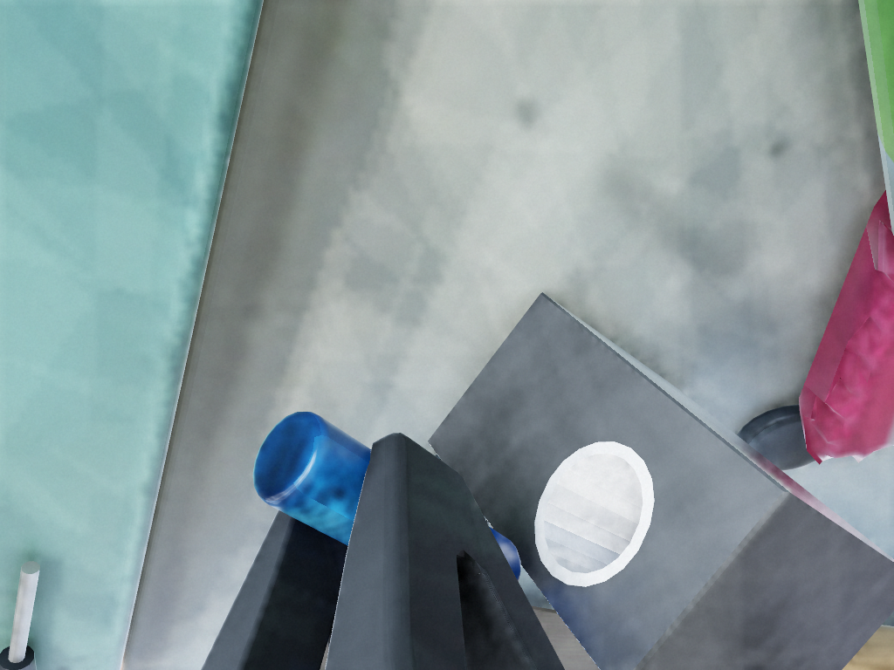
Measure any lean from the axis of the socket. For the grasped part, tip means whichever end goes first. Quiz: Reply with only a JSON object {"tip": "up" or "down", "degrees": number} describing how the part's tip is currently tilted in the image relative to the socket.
{"tip": "down", "degrees": 6}
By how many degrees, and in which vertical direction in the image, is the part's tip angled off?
6° down
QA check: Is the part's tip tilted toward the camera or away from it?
The tip is tilted 7° away from the camera.
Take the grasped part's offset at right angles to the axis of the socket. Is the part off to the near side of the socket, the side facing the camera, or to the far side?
far
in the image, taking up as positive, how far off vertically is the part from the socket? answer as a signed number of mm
-12.9 mm
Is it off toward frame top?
No
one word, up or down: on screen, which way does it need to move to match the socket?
up
